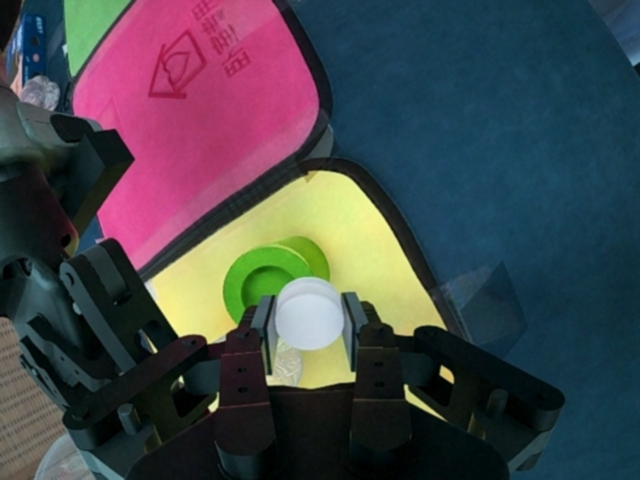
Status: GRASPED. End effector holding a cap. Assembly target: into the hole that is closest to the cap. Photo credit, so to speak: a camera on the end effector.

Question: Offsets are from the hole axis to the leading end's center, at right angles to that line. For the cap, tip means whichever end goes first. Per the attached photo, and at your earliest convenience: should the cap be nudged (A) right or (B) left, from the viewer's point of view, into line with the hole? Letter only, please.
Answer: B
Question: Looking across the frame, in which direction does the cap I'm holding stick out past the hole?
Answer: To the right.
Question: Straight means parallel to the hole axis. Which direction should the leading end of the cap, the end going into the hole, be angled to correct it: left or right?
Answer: left
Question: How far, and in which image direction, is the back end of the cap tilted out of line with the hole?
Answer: 3° to the left
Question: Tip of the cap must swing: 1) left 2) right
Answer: 1
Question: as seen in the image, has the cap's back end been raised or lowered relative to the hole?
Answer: it's been lowered.
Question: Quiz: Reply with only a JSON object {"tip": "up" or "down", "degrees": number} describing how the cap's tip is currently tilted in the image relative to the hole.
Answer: {"tip": "up", "degrees": 15}
